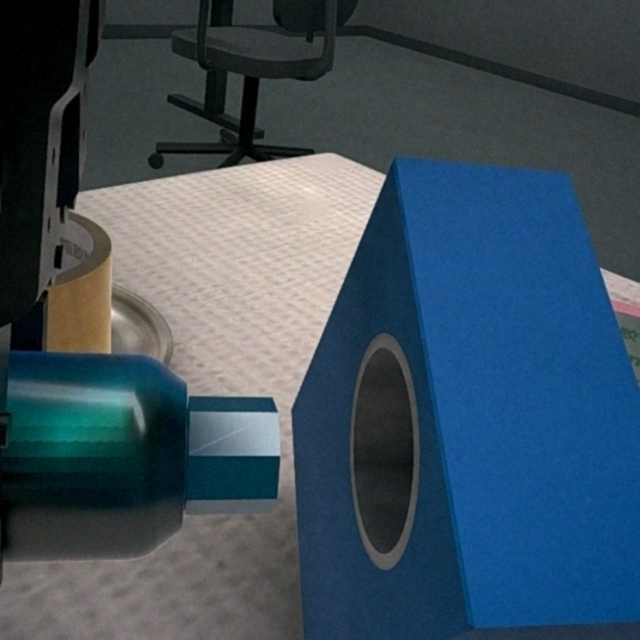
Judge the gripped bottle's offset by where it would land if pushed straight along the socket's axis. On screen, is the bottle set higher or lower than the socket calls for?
lower

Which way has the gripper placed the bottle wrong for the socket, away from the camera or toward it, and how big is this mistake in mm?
Toward the camera, 1.9 mm.

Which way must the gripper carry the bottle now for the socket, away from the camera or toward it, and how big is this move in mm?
Away from the camera, 1.9 mm.
